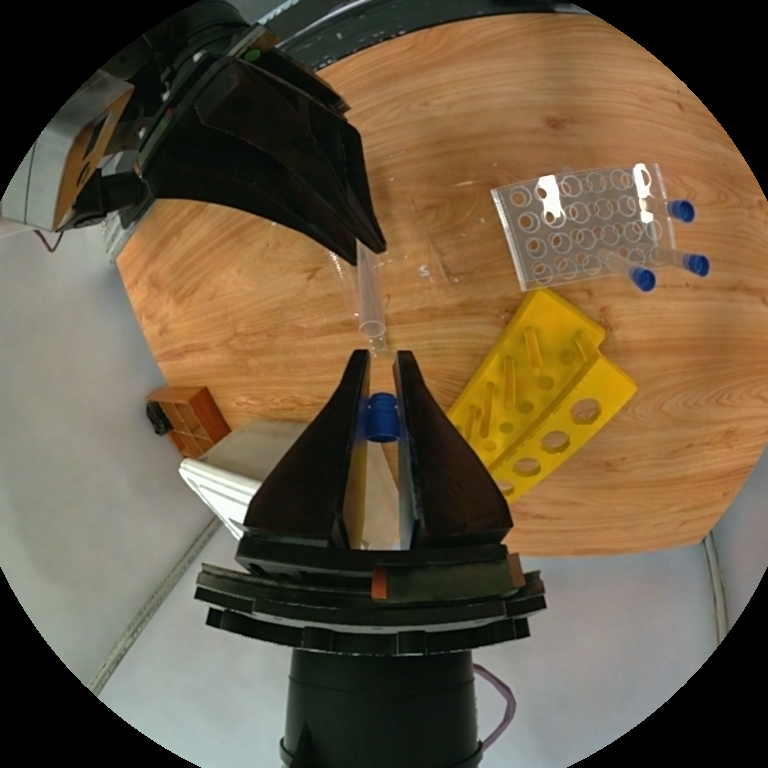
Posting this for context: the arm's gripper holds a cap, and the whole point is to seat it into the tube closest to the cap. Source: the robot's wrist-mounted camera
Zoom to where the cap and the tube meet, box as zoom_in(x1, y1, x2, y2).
zoom_in(290, 260, 490, 460)
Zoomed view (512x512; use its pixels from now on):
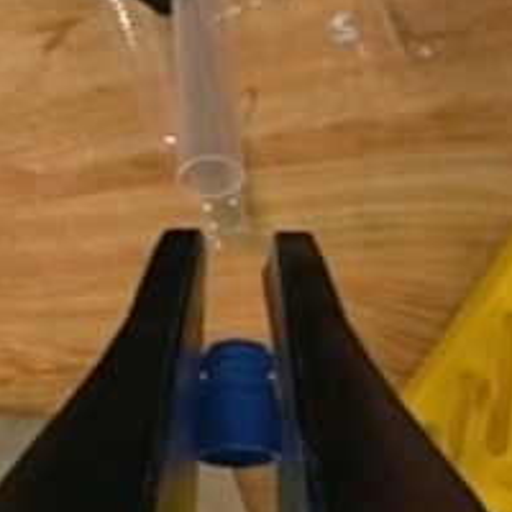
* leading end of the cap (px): (237, 350)
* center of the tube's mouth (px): (211, 178)
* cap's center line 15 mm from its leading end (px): (237, 446)
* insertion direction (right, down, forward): [-0.07, -0.90, 0.43]
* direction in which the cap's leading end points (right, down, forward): [-0.01, -0.91, 0.42]
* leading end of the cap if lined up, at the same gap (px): (223, 362)
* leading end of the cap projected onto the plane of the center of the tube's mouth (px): (222, 162)
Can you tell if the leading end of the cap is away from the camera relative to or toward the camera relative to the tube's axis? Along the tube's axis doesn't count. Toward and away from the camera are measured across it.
toward
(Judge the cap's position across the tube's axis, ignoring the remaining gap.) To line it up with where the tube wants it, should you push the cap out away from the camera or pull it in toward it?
Push out
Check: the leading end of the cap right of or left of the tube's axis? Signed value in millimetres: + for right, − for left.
2
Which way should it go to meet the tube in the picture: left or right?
Left
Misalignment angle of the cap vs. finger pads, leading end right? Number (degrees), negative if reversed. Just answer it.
0
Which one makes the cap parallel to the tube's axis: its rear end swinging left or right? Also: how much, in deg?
right, 4°
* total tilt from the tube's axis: 4°
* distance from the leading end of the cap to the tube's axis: 5 mm
